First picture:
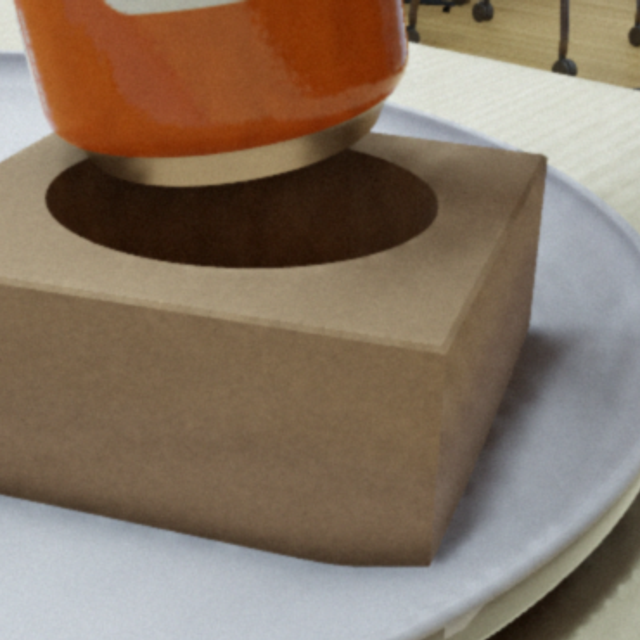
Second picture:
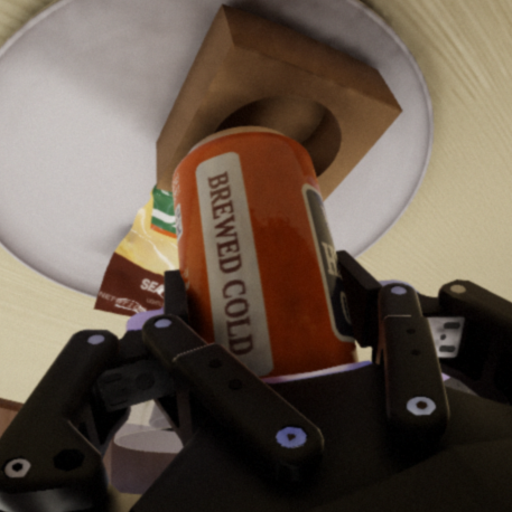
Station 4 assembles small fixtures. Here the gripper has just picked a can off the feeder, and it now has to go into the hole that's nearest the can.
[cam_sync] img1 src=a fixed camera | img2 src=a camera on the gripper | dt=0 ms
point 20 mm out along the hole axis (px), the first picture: (245, 61)
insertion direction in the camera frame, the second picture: [-0.03, -0.76, 0.65]
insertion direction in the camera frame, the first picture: [-0.06, 0.88, 0.48]
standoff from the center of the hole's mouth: 4.8 mm
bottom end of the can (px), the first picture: (236, 130)
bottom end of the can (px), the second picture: (239, 160)

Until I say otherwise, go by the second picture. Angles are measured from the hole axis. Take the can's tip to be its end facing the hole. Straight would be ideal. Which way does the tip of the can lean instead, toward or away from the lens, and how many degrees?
Toward the lens, 10°
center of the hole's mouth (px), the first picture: (245, 194)
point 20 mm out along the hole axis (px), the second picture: (285, 184)
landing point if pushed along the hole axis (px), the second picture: (238, 152)
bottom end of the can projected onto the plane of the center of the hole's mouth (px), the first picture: (236, 159)
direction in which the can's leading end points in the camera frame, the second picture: [-0.08, -0.86, 0.51]
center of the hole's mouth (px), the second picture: (276, 150)
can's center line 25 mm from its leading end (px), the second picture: (249, 213)
